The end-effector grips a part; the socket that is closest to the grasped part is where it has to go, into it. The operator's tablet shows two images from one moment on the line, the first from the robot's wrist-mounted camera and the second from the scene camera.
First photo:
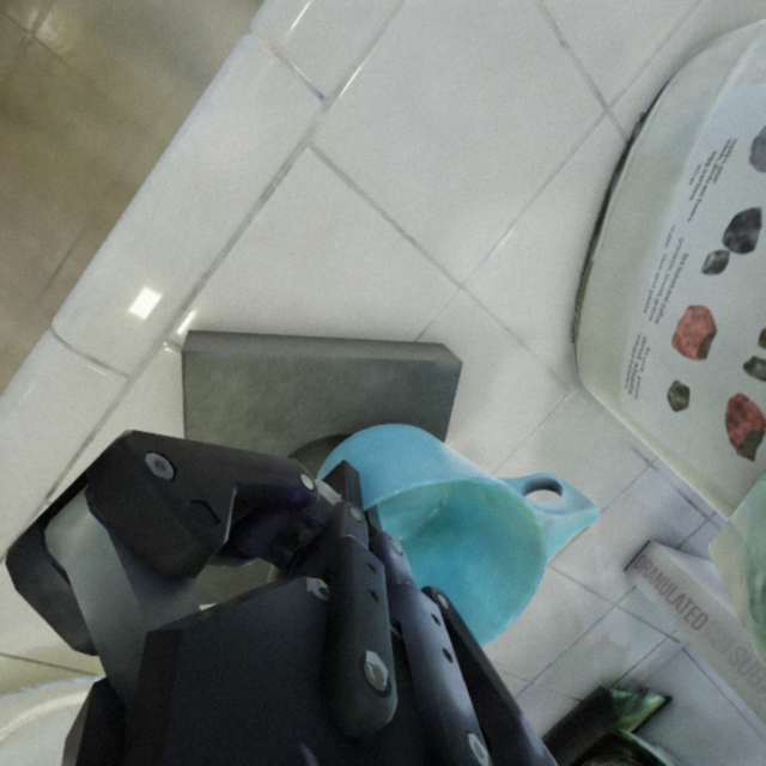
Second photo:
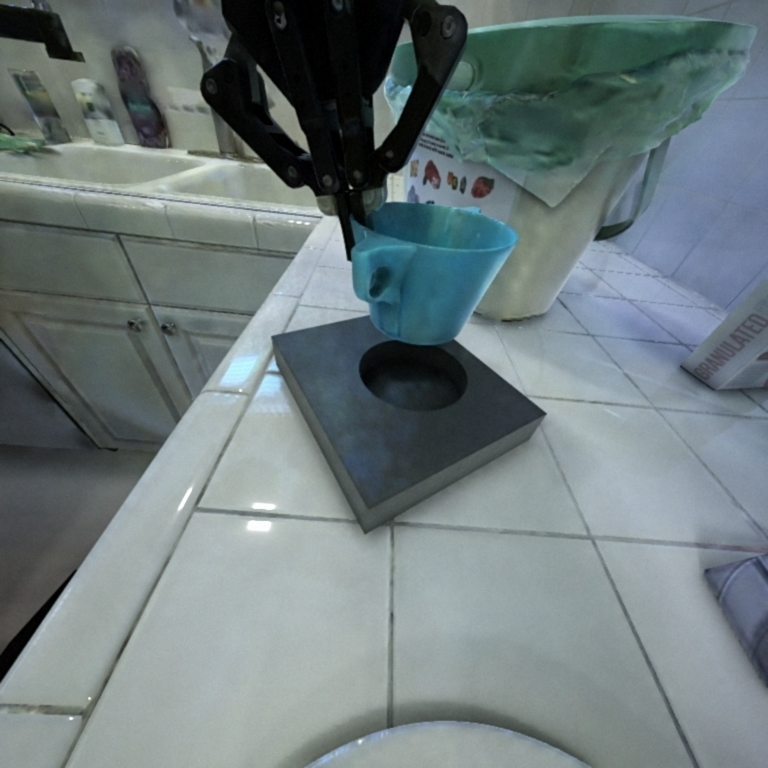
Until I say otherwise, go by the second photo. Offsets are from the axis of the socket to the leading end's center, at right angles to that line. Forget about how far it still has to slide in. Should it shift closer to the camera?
Yes

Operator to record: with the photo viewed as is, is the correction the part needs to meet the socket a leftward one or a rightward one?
Rightward
